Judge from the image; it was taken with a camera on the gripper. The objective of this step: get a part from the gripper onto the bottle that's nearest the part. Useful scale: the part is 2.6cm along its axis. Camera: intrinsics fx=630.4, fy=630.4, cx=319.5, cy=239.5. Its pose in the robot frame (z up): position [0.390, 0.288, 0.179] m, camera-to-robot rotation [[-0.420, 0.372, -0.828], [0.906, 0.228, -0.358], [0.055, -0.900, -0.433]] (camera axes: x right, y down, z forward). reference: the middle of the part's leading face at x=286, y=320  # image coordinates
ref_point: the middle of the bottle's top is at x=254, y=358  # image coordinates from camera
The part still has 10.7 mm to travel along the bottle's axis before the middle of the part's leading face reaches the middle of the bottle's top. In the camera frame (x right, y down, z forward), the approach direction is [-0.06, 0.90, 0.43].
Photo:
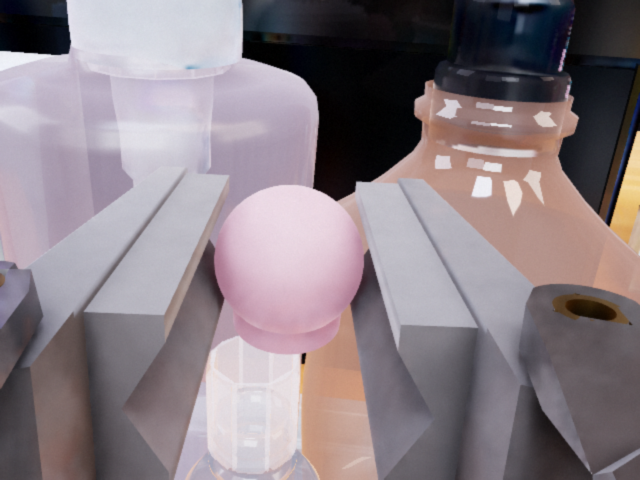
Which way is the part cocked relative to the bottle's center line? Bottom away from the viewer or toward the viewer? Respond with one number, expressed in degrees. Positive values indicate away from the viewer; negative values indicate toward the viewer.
5
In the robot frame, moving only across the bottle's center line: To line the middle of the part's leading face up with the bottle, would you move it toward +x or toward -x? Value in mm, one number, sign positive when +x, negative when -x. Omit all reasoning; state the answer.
0.2
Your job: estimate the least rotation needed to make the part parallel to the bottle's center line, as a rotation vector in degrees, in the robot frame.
[3, -4, 0]
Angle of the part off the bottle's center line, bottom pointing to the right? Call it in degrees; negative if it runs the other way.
0
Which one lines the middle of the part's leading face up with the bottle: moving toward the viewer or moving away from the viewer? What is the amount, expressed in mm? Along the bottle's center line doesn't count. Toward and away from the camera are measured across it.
away, 2.9 mm
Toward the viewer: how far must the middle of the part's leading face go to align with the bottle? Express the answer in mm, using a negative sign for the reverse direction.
-2.9
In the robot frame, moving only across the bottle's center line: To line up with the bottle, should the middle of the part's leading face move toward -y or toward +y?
-y
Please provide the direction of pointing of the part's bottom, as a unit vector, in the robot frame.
[-0.07, -0.04, -1.00]
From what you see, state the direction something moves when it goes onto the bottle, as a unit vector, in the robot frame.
[0.00, 0.00, -1.00]
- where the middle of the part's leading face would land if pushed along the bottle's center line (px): x=284, y=367
